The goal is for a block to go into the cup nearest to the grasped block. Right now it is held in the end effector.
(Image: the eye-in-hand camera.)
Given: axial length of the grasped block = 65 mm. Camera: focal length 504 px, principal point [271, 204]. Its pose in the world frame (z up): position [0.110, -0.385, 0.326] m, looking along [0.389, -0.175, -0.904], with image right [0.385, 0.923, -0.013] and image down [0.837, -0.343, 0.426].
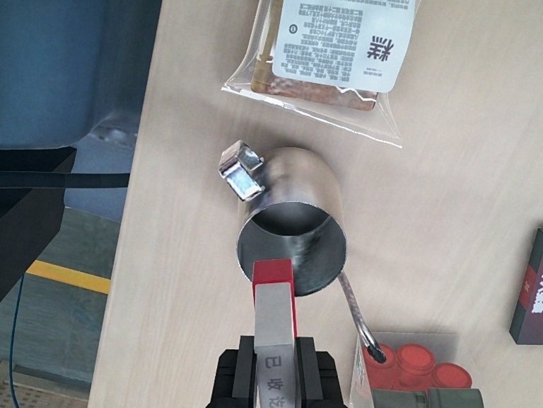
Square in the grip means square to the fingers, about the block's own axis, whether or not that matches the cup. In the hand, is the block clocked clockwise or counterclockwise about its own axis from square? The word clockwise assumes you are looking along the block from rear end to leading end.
counterclockwise
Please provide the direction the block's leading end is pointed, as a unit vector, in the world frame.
[0.11, -0.06, -0.99]
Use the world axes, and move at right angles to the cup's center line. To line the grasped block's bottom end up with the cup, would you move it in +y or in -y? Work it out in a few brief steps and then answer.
Move right ≈ 8.8 mm, along [0.36, 0.93, 0.00]
Move away from the camera ≈ 4.0 mm, along [0.93, -0.36, 0.00]
y: 8.8 × 0.93 + 4.0 × -0.36 = 6.7 mm
=> +y
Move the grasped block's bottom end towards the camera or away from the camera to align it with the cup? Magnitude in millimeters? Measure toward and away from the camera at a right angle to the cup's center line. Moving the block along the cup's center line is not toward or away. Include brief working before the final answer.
Leading end at [275, 296], cup at [291, 251]
Gap along the axis ≈ 47.9 mm
Pushed straight in, it lands at [275, 245]
Its miss has a component of 6.2 px towards the camera
Scale that way ≈ 1.54 px/mm
Offset = 6.2 / 1.54 = 4.0 mm
=> 4.0 mm away
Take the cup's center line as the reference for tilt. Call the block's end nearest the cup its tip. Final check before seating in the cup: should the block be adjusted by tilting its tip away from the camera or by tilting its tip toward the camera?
It should be adjusted by tilting its tip 7° toward the camera.
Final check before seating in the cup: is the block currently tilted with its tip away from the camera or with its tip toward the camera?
It is tilted with its tip 7° away from the camera.
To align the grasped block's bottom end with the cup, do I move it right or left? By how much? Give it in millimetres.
8.8 mm right
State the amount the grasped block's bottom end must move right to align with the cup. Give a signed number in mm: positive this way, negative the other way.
8.8
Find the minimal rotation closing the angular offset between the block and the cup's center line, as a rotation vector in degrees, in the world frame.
[4, 6, 0]
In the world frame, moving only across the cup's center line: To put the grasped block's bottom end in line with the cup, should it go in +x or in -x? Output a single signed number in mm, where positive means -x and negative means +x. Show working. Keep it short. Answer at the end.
Move right ≈ 8.8 mm, along [0.36, 0.93, 0.00]
Move away from the camera ≈ 4.0 mm, along [0.93, -0.36, 0.00]
x: 8.8 × 0.36 + 4.0 × 0.93 = 6.9 mm
=> -6.9
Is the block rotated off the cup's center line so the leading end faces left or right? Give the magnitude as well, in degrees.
1° left
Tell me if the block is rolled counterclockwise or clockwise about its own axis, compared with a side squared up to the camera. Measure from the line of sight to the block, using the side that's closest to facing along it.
counterclockwise
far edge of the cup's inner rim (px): [292, 296]
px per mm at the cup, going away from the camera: 1.5
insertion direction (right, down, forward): [0.01, -0.43, 0.90]
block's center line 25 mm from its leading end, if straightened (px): [275, 330]
